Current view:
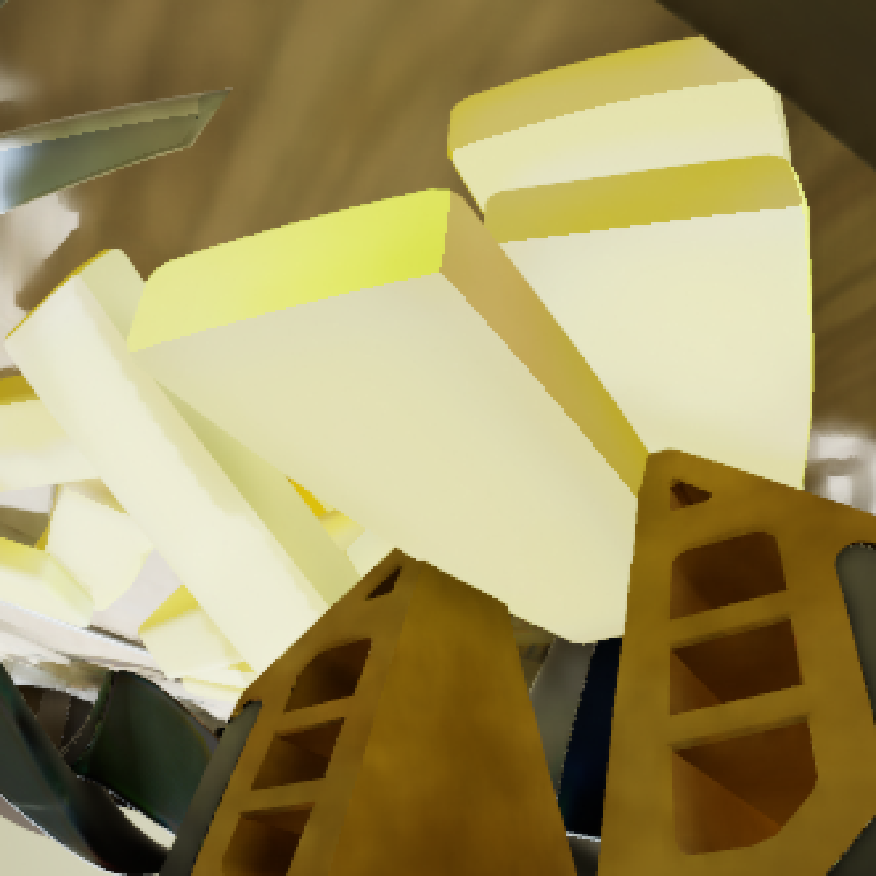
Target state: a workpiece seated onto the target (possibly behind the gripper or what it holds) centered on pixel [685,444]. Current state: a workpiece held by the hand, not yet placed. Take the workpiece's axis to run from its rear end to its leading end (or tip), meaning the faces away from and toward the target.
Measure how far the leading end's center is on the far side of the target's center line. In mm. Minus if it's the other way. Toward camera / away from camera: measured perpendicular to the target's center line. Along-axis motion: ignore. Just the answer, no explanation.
-6.2

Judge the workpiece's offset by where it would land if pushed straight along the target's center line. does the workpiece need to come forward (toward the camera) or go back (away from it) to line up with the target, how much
back, 6.2 mm

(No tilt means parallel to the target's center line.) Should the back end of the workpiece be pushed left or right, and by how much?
Left, 10°

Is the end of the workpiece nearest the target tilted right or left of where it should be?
left

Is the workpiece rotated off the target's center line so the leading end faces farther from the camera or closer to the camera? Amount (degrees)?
closer, 2°

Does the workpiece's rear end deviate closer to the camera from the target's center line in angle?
no
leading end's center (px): [524, 459]
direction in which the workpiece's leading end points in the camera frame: [-0.13, -0.91, 0.40]
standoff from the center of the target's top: 7.3 mm
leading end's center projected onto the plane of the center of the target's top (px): [529, 410]
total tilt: 10°
